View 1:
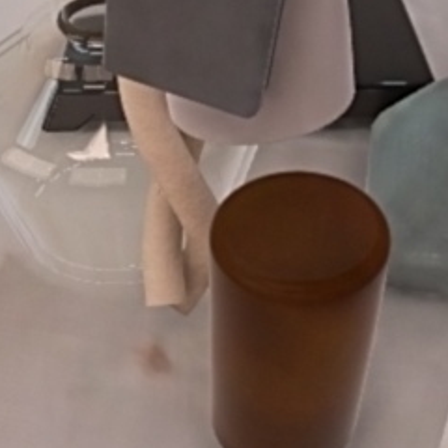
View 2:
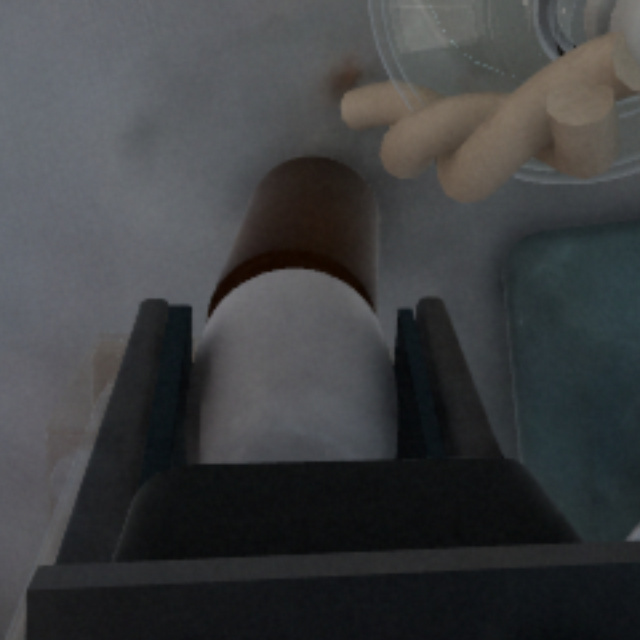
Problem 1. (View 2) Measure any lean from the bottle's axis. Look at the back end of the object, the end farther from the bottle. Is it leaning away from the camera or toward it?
Toward it

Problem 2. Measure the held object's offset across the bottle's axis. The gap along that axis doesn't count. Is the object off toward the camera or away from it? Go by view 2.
toward

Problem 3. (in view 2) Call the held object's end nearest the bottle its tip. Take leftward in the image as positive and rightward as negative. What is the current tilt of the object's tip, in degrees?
3°

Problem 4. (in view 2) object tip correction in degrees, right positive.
3

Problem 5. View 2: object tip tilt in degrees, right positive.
-3

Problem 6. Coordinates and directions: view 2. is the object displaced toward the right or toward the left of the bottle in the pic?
toward the right
